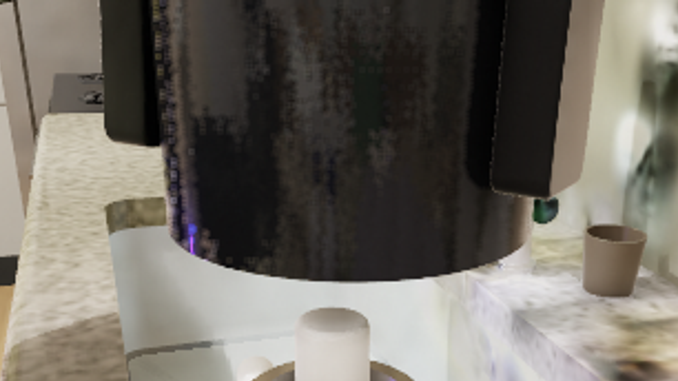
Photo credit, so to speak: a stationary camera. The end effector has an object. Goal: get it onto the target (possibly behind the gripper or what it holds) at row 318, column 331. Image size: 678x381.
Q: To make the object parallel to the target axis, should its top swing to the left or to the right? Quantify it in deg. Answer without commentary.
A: 0 deg
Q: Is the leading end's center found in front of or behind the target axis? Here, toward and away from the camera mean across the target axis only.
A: in front
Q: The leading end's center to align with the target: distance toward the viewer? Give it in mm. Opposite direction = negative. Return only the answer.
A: -3
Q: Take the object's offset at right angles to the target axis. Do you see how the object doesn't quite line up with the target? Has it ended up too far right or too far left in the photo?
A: It's ended up too far right.
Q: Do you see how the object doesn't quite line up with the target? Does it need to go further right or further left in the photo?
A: It needs to go further left.
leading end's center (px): (352, 219)
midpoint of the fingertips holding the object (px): (339, 182)
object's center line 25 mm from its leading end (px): (352, 39)
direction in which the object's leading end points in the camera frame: [-0.03, 0.92, 0.40]
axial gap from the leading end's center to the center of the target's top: 17 mm
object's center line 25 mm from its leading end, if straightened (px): (352, 39)
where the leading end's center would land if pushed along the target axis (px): (352, 325)
